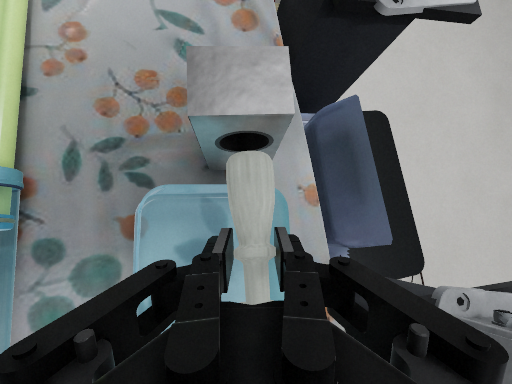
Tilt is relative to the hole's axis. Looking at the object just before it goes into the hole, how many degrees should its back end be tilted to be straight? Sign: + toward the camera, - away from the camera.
-4°
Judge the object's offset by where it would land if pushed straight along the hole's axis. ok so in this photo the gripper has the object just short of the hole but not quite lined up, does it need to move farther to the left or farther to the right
farther to the left
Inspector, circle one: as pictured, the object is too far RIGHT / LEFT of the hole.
Right
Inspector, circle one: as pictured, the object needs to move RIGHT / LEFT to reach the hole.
Left
